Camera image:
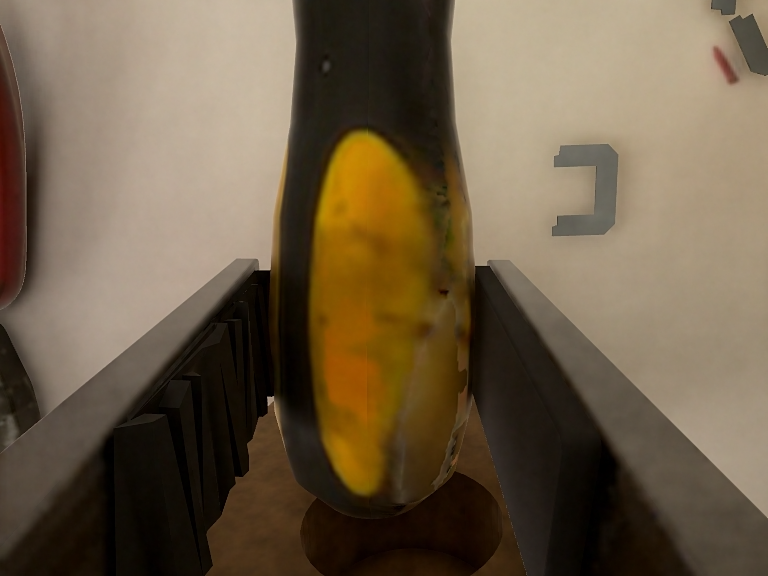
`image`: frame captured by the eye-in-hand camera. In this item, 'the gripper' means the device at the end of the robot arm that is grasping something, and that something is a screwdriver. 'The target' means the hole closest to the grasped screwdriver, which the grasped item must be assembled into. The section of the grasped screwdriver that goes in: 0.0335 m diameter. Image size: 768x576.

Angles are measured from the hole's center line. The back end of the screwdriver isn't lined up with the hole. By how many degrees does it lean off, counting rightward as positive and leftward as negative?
+4.9°
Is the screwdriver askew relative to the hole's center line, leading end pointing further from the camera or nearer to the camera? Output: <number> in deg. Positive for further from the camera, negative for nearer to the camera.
-0.9
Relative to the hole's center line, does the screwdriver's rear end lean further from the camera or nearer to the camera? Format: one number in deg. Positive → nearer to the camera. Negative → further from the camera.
-0.9
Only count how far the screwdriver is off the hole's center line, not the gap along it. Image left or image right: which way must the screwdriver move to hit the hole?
Image right
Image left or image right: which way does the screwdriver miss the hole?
Image left
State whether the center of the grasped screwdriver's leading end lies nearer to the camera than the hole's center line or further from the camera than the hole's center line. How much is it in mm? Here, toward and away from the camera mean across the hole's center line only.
Further, 4 mm
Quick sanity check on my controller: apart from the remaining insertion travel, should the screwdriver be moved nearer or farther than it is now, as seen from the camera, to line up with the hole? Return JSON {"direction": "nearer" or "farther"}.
{"direction": "nearer"}
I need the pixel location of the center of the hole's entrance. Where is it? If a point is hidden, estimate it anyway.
(401, 516)
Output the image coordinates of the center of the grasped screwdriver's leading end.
(372, 493)
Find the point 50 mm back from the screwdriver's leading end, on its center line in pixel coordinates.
(376, 209)
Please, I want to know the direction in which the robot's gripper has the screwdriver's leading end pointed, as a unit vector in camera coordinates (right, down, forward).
[-0.02, 0.99, 0.16]
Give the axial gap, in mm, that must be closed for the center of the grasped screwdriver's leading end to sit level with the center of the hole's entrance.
2 mm
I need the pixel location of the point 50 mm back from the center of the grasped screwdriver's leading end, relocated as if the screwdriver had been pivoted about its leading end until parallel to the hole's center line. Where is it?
(350, 210)
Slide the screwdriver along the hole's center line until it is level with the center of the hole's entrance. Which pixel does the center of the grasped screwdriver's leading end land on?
(373, 505)
